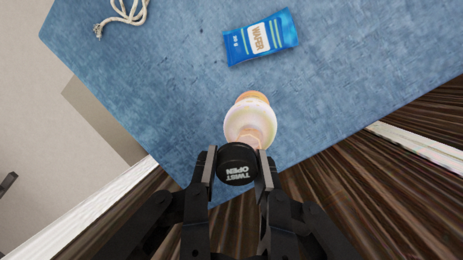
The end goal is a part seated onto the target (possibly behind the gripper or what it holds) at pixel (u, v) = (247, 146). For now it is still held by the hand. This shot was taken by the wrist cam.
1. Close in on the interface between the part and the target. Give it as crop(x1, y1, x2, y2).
crop(190, 100, 290, 200)
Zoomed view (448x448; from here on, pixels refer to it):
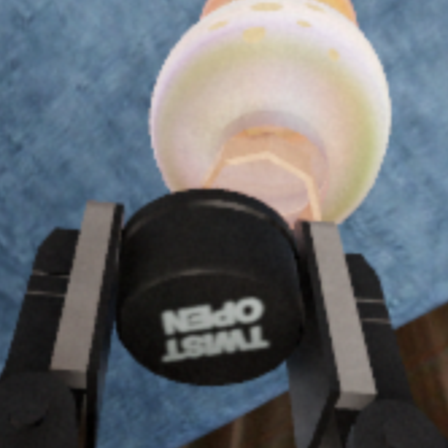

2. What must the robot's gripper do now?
Swing the part's back end 10 degrees left and 17 degrees to the near side, pivoting on its leading end. Shift the part 7.9 mm right. Then push it straight on.
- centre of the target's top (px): (257, 210)
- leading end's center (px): (206, 256)
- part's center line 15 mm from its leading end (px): (207, 323)
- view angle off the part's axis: 46 degrees
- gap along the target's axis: 25.2 mm
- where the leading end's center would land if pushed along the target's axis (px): (221, 200)
